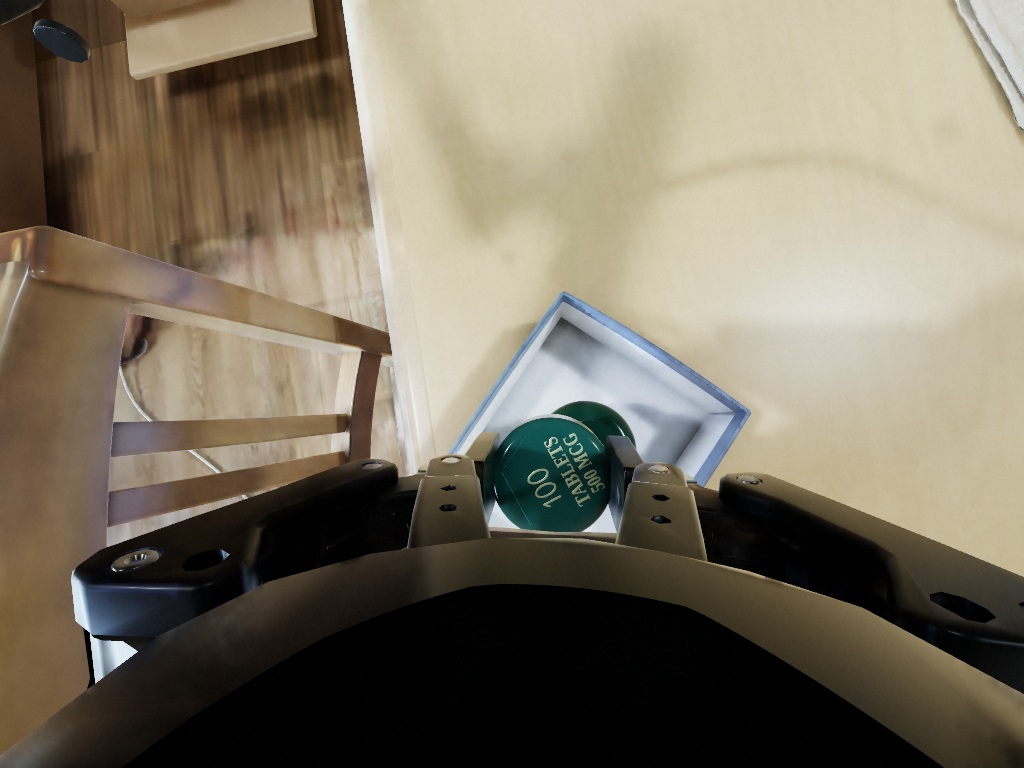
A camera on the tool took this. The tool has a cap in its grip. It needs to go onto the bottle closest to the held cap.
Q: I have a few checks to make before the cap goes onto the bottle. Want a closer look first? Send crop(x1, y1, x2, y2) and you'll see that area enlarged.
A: crop(420, 340, 650, 570)
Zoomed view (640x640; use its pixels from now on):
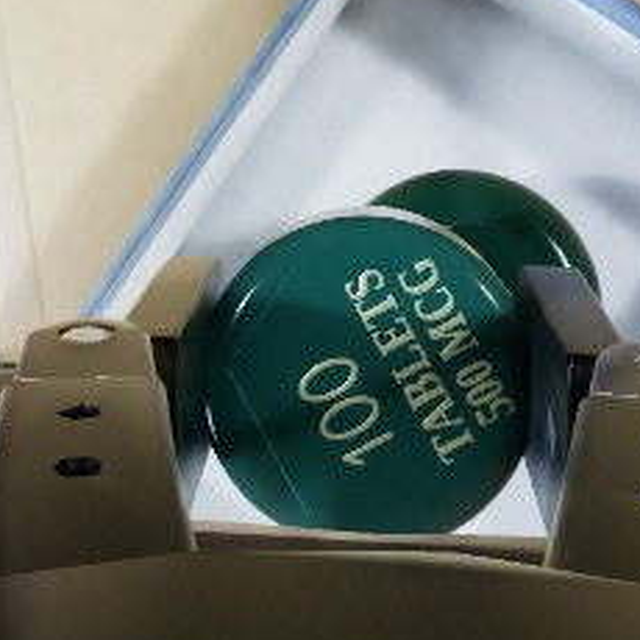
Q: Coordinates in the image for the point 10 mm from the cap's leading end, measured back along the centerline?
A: (366, 372)
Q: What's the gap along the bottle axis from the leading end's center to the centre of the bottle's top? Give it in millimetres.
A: Can't tell exactly when looking along the axis: roughly 26 to 47 mm. A look from the side would settle it.
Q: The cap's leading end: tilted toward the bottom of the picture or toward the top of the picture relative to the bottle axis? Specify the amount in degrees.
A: 5° up
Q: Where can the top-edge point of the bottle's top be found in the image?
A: (472, 223)
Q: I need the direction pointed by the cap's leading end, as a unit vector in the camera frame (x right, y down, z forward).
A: [0.10, -0.02, 0.99]
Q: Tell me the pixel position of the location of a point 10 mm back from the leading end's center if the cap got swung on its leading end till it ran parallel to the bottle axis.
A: (367, 365)
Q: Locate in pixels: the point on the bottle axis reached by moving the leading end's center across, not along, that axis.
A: (499, 347)
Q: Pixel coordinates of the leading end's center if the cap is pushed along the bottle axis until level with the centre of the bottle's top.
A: (366, 328)
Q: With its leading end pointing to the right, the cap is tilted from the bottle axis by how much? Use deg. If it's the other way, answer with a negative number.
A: +1
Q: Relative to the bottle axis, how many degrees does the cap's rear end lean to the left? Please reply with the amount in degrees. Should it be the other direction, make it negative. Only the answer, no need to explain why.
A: +1
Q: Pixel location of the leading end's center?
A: (367, 355)
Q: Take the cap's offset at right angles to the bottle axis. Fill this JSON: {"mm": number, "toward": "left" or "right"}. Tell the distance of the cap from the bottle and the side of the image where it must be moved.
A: {"mm": 17.1, "toward": "right"}
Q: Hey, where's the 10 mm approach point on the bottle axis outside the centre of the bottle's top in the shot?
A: (480, 328)
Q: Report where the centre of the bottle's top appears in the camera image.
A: (474, 322)
